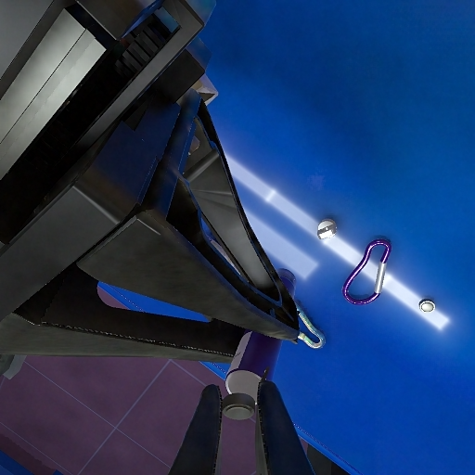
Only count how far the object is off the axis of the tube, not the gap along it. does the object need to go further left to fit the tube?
no
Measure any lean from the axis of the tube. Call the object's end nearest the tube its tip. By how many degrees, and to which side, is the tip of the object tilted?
18° to the left
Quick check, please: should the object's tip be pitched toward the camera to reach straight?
No
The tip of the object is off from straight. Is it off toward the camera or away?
toward
